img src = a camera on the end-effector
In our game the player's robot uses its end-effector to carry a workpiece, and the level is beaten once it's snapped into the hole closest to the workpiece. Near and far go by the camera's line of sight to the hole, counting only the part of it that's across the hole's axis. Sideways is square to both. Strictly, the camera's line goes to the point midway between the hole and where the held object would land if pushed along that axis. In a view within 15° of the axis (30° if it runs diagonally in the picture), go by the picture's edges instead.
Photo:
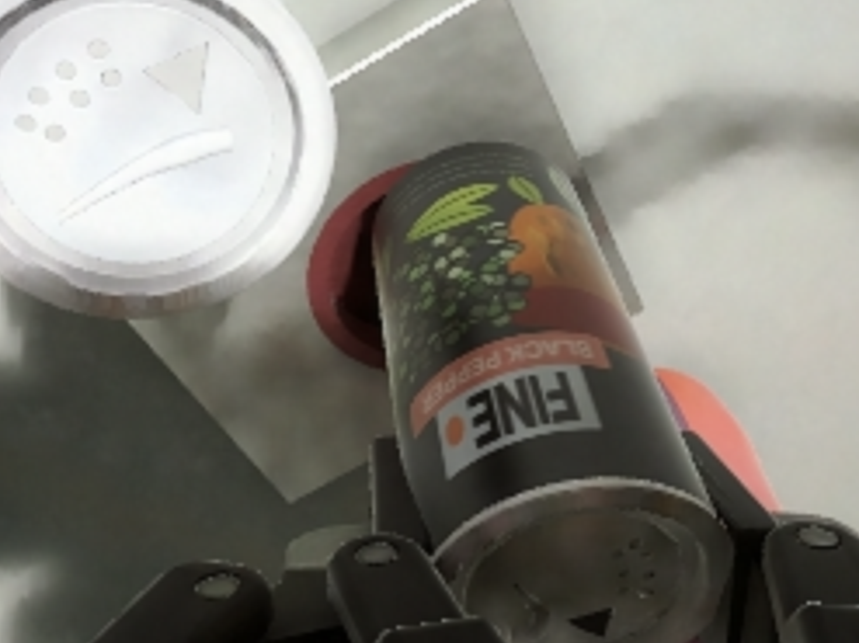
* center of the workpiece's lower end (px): (477, 235)
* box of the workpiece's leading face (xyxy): [372, 140, 580, 318]
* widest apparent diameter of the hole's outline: 206 px
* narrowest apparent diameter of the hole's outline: 169 px
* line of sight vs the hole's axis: 35 deg
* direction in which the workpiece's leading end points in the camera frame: [-0.09, -0.63, 0.77]
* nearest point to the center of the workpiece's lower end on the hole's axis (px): (435, 284)
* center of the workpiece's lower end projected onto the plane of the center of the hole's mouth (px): (470, 224)
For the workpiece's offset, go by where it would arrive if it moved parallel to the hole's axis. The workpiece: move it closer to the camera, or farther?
Farther
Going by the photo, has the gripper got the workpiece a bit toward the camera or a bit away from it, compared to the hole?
A bit toward the camera, 5.8 mm.
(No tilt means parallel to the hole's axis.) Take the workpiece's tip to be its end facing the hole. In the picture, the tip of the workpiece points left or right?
right
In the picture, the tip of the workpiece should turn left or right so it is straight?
left
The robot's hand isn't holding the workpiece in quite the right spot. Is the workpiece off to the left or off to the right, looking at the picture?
It's off to the right.
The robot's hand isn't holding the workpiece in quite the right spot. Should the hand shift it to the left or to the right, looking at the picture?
It should shift it to the left.
